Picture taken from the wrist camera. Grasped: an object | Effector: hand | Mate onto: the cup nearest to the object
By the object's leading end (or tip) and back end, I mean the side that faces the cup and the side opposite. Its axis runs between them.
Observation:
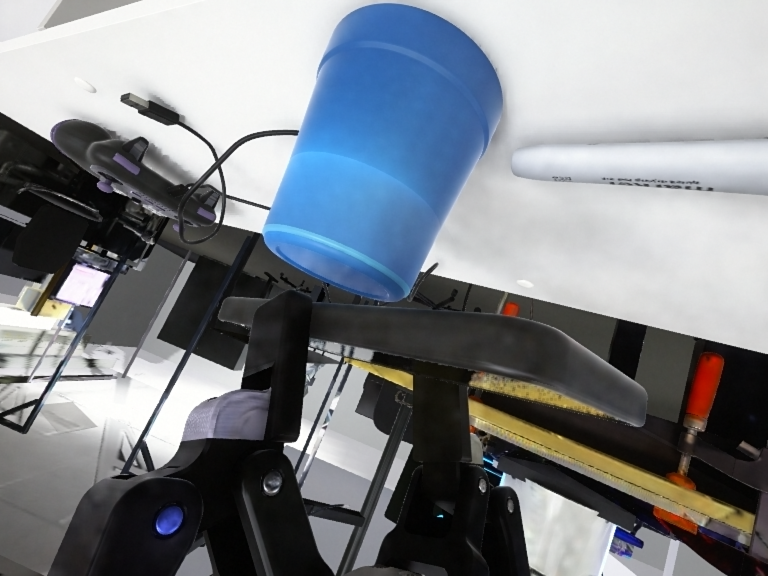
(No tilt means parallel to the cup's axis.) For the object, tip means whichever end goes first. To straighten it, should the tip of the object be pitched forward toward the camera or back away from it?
The tip should be pitched forward toward the camera.
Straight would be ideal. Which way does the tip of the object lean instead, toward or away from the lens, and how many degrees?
Away from the lens, 2.3°
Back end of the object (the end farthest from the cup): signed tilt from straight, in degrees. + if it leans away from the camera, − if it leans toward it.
-2.3°
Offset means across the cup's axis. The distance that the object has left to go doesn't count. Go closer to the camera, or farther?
Farther.
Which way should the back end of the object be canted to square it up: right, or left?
It should be canted left.
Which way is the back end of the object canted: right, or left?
It's canted right.
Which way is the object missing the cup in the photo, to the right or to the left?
It's missing it to the right.
